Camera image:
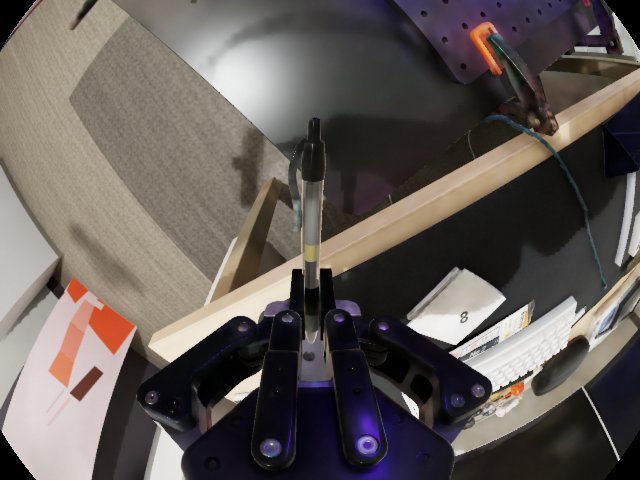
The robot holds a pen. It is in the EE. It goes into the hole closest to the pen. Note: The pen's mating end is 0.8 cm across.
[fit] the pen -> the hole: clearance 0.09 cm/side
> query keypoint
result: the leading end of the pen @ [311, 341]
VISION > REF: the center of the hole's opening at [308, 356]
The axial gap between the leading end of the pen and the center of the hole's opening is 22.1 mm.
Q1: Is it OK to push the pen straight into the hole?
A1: Not yet. Shift the pen 2 mm left and 2 mm away from the camera. Then slide it straight in.
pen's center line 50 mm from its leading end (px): [311, 290]
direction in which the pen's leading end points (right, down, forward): [-0.03, 0.86, 0.51]
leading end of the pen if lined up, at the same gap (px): [308, 339]
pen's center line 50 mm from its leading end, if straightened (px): [310, 290]
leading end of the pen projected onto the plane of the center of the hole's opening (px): [311, 358]
